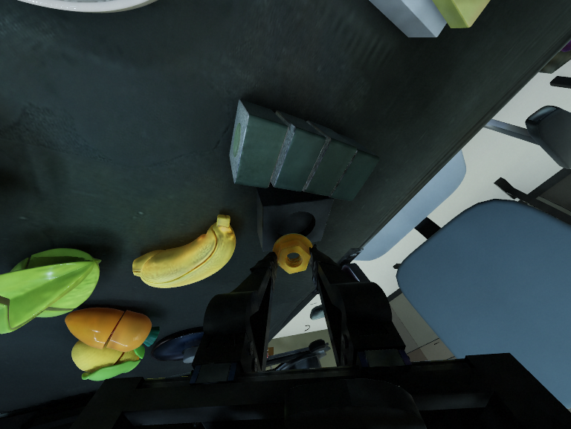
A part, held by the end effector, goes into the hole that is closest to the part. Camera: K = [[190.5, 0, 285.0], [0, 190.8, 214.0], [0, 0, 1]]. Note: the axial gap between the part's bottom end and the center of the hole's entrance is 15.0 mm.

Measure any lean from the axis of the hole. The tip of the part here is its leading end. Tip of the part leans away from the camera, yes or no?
Yes
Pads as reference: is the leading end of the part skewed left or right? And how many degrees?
1° left
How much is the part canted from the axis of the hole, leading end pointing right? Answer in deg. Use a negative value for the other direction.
8
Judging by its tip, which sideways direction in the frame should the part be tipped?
Left
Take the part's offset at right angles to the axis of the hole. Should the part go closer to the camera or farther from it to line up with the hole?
Closer
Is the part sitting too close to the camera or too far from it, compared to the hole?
Too far
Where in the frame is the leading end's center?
(293, 251)
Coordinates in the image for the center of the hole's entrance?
(296, 227)
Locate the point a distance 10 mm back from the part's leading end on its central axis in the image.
(293, 258)
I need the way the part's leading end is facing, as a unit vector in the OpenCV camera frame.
[-0.01, -0.35, 0.94]
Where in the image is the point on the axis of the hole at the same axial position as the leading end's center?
(302, 240)
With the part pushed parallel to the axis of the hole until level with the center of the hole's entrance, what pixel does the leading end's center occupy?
(287, 238)
